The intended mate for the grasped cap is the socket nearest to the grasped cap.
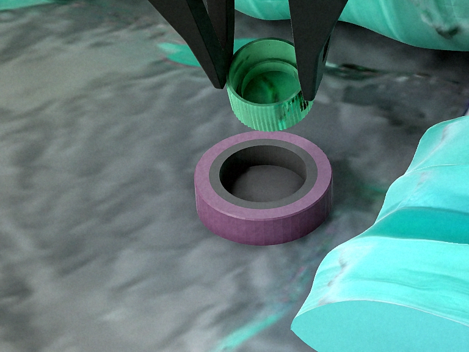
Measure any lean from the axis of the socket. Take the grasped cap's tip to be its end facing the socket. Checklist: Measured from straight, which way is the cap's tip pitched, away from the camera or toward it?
The tip is pitched 18° away from the camera.

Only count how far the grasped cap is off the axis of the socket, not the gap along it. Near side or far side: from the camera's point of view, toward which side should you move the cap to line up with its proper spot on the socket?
Far side

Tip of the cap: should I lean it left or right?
Left.

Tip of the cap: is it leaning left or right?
Right.

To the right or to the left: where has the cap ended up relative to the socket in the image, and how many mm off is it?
To the right, 4.9 mm

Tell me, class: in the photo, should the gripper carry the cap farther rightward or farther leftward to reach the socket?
It should carry it farther leftward.

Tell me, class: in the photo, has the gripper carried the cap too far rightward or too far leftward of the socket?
It has carried it too far rightward.
